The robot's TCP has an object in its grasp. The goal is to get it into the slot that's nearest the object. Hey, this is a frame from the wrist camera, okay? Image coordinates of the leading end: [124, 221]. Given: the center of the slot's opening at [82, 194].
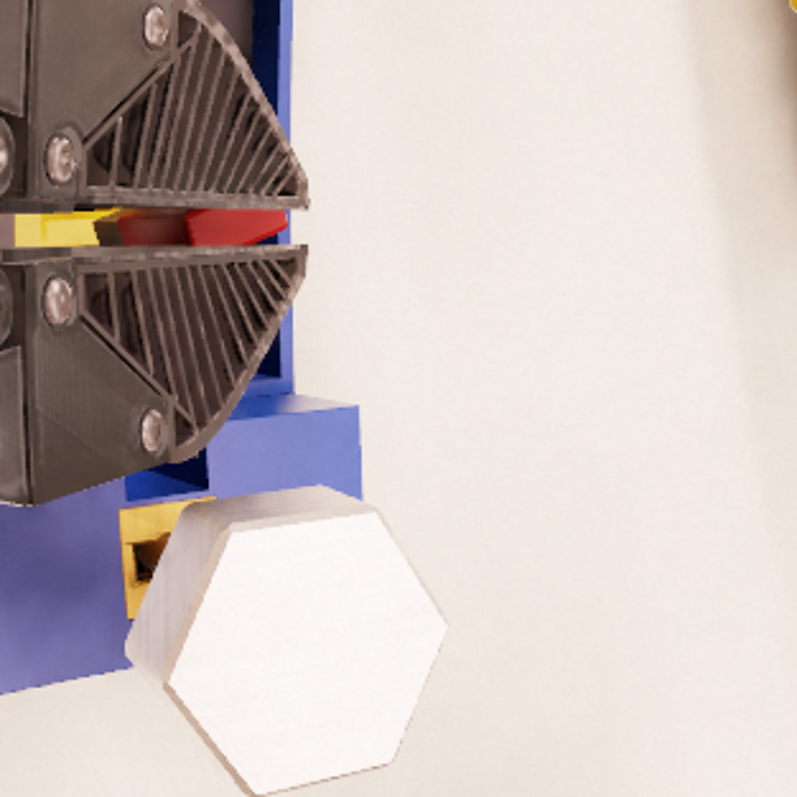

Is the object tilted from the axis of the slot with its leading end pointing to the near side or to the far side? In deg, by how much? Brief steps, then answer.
If it were straight, the object would be seen about 24° from end-on
It's seen about 23° from end-on
Its rear end leans 24 - 23 = 1° to the near side, so its leading end points to the far side
=> far side, 1°
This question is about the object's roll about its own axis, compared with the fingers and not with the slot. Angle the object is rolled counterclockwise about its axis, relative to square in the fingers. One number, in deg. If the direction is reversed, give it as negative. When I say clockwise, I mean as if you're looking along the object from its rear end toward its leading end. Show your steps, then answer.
Across its leading end, its midline runs from [120, 209] to [128, 234]
Square in the fingers, that would run from [124, 208] to [124, 235]
So it's rolled about 20° counterclockwise
=> +20
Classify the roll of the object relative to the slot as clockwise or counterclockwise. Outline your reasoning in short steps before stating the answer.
Across its leading end, its midline runs from [120, 209] to [128, 234]
Matched to the slot, that would run from [124, 208] to [124, 235]
So it's rolled about 20° counterclockwise
=> counterclockwise
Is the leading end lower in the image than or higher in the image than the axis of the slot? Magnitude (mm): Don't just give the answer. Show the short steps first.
Leading end at [124, 221], slot at [82, 194]
Gap along the axis ≈ 18.8 mm
Pushed straight in, it lands at [82, 222]
Its miss has a component of 27.8 px toward the bottom of the picture
Scale that way ≈ 5.75 px/mm
Offset = 27.8 / 5.75 = 4.8 mm
=> lower, 4.8 mm
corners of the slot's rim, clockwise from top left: [44, 172], [119, 172], [119, 215], [44, 217]
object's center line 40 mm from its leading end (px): [232, 222]
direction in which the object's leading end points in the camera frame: [-0.75, -0.05, 0.66]
